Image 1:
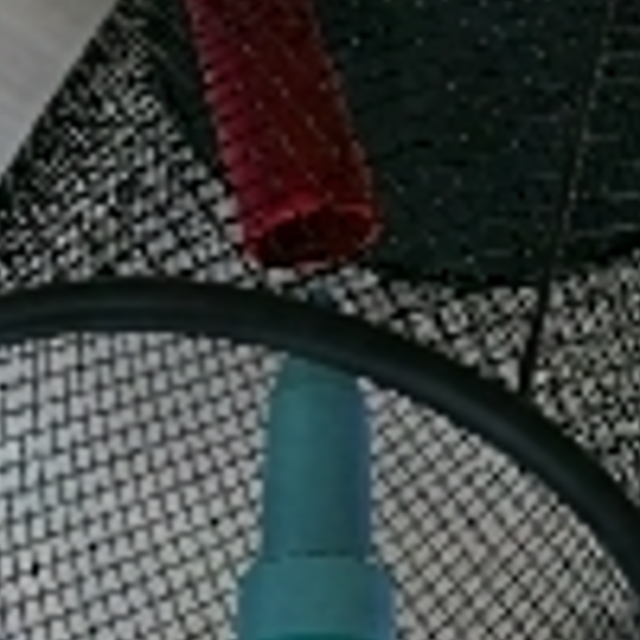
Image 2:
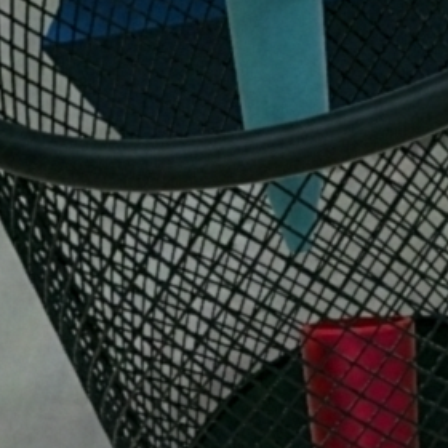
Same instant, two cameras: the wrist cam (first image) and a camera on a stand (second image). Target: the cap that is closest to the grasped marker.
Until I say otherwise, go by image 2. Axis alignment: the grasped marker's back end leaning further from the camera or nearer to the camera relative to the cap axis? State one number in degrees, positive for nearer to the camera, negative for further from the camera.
15
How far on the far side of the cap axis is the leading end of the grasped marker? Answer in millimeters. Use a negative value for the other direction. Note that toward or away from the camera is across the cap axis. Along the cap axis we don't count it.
-6
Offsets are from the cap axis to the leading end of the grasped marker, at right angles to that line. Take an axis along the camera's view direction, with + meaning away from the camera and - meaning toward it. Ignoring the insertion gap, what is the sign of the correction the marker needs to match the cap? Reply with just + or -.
+
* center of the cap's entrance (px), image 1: (314, 238)
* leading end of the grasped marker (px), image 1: (319, 292)
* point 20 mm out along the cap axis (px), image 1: (355, 387)
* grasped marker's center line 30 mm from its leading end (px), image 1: (316, 535)
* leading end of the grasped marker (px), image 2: (299, 250)
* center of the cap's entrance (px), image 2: (356, 322)
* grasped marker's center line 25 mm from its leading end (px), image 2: (280, 62)
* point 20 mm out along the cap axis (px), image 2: (345, 179)
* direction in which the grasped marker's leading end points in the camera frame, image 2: [0.08, 0.87, 0.48]
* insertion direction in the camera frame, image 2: [0.08, 0.97, 0.23]
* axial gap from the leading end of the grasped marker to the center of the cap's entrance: 11 mm
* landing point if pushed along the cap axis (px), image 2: (306, 331)
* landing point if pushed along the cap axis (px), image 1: (296, 208)
